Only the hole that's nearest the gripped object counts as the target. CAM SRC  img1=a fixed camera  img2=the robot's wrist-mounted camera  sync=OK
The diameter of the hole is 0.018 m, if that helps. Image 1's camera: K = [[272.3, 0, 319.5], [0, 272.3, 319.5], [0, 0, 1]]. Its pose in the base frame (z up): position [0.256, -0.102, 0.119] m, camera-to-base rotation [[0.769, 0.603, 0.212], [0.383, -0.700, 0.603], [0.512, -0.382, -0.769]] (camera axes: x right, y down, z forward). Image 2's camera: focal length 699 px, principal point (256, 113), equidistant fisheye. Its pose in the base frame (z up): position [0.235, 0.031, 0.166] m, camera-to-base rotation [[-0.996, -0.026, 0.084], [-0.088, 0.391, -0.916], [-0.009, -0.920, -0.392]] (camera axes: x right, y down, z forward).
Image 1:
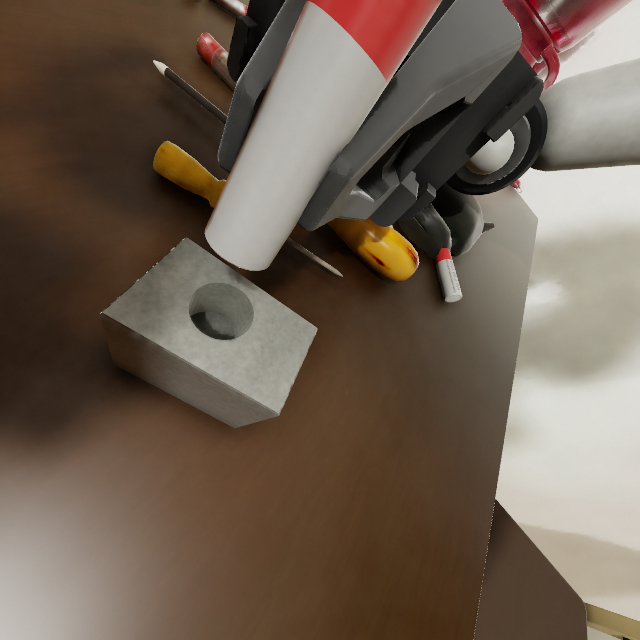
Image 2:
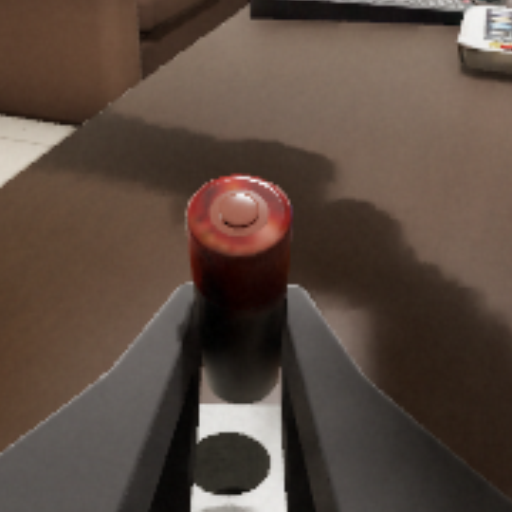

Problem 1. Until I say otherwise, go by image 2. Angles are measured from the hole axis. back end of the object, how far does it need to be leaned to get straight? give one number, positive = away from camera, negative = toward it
+21°
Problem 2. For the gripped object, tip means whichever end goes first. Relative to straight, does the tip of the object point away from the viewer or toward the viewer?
away
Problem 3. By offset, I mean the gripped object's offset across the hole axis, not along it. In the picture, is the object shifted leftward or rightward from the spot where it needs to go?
It's shifted rightward.
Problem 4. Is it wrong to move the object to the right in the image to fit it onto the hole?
Yes
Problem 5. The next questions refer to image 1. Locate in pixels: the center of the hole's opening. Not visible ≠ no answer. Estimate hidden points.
(223, 310)
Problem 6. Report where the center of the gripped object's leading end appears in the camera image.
(238, 248)
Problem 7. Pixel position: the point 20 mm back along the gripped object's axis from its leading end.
(288, 157)
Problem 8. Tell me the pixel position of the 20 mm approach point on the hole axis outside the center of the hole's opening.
(243, 274)
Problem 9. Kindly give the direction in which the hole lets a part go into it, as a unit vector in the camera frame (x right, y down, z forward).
[-0.51, 0.38, 0.77]
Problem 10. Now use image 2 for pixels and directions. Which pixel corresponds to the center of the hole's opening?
(228, 462)
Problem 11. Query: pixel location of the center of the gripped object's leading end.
(241, 372)
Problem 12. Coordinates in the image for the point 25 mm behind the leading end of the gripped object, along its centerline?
(240, 306)
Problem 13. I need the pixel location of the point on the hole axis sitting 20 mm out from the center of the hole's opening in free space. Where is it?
(224, 400)
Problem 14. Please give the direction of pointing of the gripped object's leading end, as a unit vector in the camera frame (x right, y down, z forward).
[-0.01, 0.72, 0.69]
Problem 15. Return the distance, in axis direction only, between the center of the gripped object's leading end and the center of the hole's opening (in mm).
27.2
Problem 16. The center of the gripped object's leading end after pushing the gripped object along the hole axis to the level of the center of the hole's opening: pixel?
(244, 461)
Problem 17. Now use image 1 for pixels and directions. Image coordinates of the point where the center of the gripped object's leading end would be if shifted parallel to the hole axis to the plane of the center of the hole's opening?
(211, 304)
